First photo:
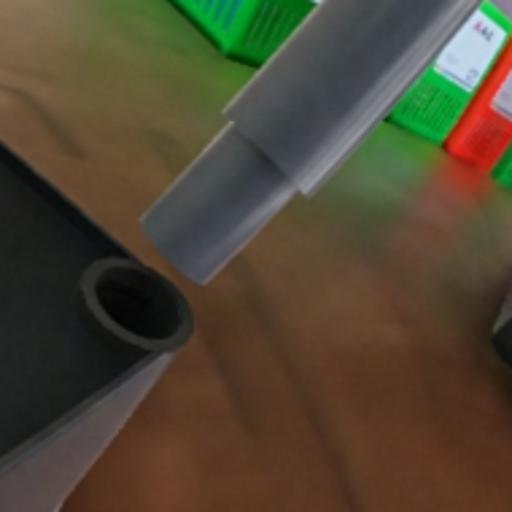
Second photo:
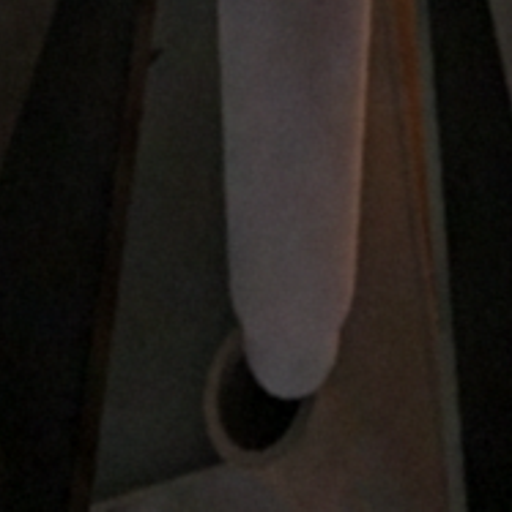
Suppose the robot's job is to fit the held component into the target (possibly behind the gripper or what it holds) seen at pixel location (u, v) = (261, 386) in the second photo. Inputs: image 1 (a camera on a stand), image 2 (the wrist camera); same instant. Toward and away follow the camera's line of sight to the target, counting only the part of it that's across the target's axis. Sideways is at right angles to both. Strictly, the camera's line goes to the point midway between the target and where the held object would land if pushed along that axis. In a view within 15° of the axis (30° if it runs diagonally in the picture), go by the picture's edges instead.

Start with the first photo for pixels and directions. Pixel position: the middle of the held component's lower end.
(173, 250)
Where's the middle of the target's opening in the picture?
(139, 301)
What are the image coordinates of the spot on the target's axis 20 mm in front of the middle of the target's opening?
(212, 182)
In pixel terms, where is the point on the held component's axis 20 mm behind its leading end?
(275, 143)
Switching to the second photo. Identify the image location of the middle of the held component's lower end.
(291, 336)
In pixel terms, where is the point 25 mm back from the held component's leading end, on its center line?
(292, 248)
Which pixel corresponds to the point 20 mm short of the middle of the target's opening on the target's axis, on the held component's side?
(203, 308)
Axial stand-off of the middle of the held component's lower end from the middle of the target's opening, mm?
5.3 mm
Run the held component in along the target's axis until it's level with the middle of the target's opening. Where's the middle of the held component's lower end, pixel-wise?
(305, 356)
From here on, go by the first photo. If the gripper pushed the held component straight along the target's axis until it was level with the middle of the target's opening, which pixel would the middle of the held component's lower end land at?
(155, 277)
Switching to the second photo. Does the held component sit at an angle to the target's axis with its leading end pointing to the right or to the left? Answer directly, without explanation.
left
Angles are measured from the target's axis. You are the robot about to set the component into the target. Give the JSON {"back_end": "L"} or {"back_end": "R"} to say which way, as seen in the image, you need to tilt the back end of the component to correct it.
{"back_end": "L"}
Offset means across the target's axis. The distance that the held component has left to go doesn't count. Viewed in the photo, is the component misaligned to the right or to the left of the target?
Right
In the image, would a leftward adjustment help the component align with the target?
Yes
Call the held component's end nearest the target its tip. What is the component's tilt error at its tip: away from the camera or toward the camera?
The tip is off by 19° away from the camera.
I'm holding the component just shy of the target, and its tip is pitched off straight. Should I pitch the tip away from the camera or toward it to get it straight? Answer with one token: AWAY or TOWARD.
TOWARD
